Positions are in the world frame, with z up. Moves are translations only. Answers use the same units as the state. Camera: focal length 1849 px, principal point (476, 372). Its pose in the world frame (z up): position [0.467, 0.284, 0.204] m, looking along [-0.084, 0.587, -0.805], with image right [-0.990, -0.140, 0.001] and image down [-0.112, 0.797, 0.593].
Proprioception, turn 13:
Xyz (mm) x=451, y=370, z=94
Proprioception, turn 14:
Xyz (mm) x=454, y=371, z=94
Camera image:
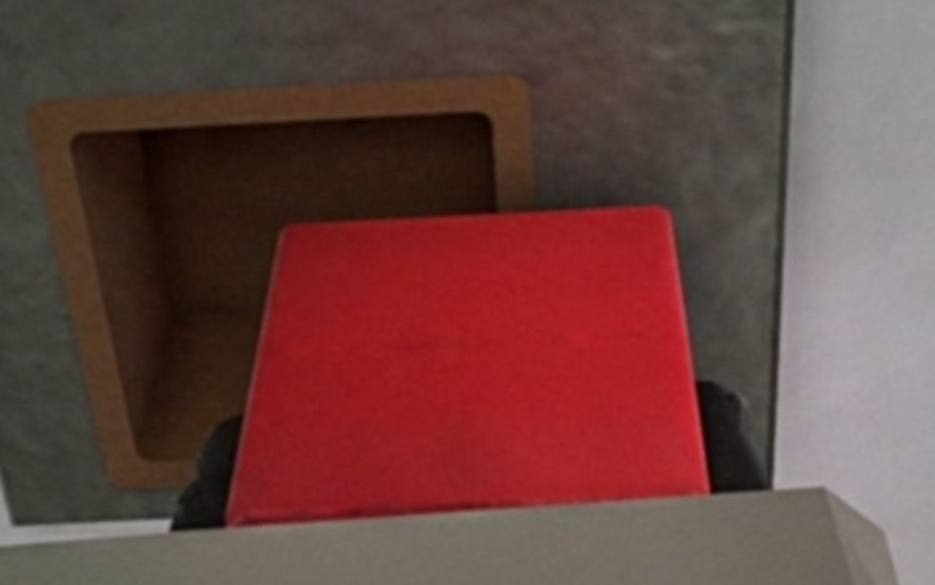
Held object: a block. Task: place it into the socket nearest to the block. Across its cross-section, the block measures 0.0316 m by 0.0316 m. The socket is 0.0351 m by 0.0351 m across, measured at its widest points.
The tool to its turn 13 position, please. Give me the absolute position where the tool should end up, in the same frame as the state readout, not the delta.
x=451, y=370, z=94
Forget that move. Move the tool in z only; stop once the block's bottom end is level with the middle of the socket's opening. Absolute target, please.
x=454, y=371, z=86
